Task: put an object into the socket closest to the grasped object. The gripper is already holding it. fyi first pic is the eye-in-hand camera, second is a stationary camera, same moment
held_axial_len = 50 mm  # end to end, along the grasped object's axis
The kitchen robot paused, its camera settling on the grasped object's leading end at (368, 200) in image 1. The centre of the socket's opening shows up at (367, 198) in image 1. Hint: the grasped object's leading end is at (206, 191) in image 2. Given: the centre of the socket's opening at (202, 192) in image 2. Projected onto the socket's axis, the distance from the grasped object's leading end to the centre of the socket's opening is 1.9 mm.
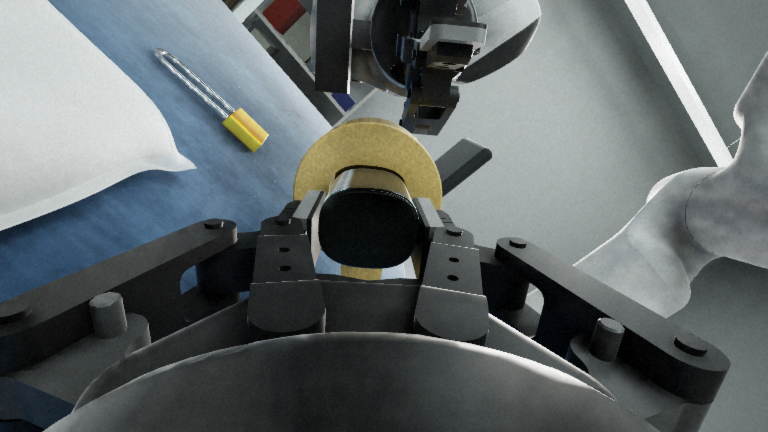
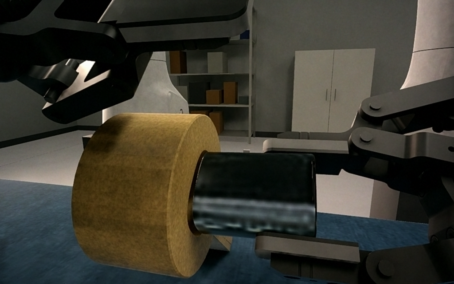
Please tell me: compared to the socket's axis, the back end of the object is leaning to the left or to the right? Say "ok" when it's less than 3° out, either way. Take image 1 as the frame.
ok

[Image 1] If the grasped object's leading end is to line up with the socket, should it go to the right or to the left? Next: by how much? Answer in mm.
left, 1 mm

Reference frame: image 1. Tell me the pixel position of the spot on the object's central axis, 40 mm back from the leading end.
(368, 223)

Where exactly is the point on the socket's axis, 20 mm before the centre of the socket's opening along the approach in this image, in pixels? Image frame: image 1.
(366, 210)

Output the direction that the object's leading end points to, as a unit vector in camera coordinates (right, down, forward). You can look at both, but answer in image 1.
[-0.04, -0.26, 0.96]

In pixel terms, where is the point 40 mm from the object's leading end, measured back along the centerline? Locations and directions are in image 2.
(291, 196)

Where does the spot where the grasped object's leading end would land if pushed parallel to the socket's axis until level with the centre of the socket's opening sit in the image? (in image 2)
(203, 191)

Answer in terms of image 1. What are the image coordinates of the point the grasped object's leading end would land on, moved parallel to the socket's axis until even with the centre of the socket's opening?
(368, 199)
